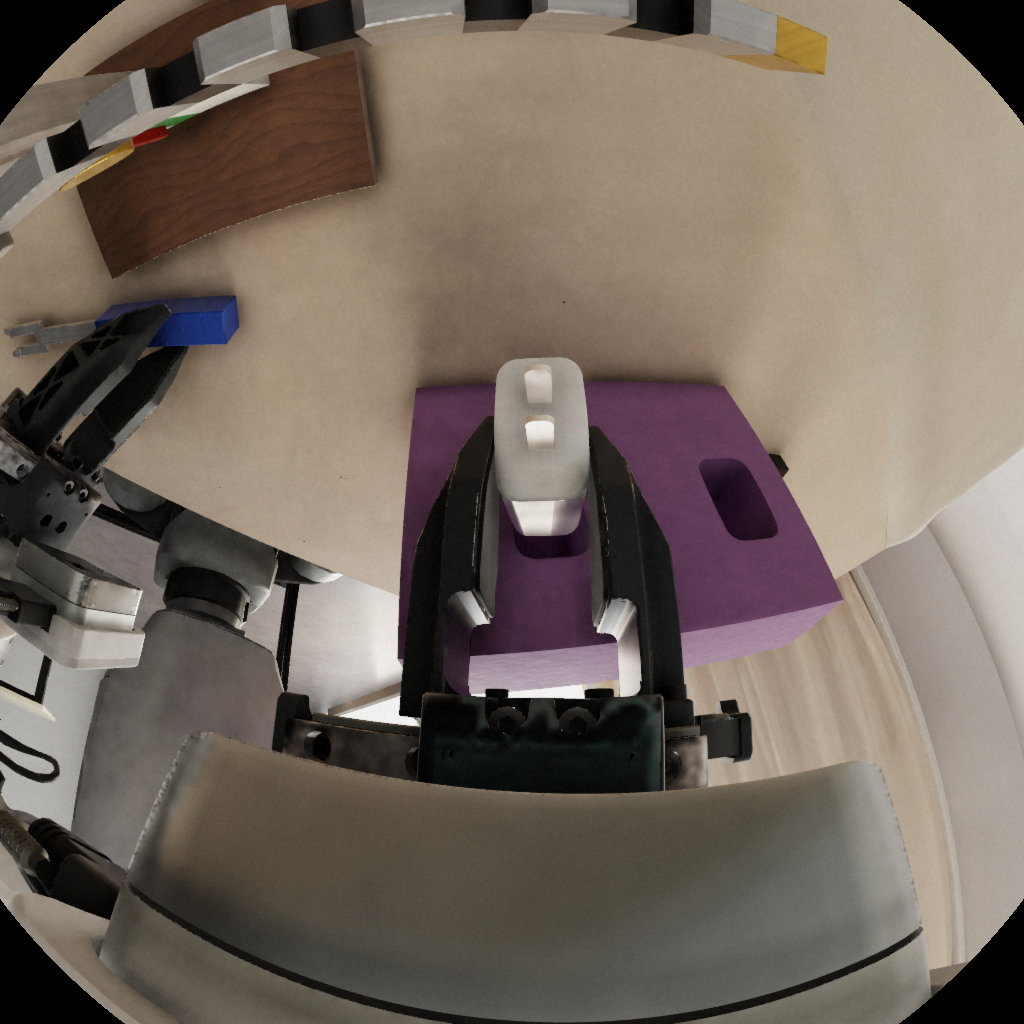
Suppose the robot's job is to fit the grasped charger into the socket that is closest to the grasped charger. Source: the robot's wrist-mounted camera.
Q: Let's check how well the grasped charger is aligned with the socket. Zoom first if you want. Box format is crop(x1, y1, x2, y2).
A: crop(370, 250, 760, 640)
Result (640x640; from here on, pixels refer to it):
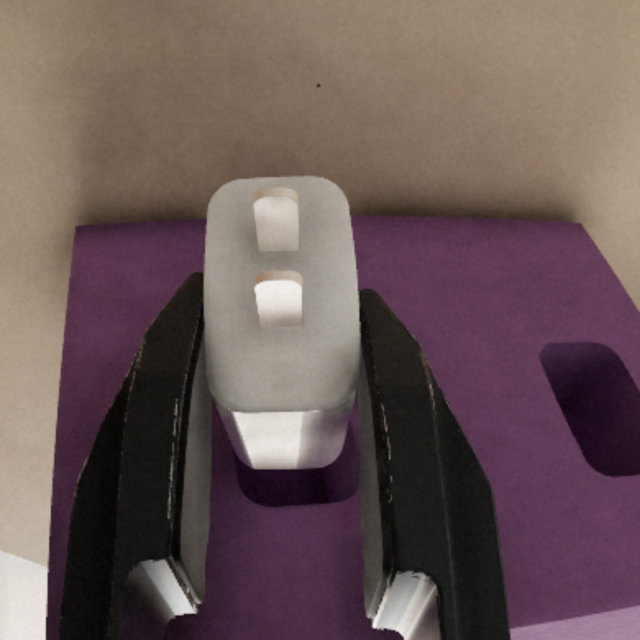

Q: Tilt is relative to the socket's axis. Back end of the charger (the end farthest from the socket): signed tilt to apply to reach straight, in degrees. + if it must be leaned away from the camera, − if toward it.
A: 25.1°

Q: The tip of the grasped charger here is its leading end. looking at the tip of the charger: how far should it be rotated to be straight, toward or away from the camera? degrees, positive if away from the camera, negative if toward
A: -25.1°

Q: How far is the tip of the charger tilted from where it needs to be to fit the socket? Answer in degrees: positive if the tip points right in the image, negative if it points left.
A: +3.2°

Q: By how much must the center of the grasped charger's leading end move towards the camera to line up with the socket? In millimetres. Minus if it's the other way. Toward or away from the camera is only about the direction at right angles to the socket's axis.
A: 4

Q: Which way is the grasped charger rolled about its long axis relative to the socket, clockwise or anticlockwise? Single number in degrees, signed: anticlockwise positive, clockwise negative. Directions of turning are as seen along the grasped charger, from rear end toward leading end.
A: -5.8

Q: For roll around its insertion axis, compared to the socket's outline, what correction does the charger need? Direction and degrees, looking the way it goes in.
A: Counterclockwise 5.8°
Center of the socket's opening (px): (290, 421)
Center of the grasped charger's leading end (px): (286, 376)
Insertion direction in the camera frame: [-0.03, 0.62, 0.78]
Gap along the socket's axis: 10 mm
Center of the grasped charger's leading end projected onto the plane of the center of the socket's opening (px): (282, 408)
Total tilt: 25.3°
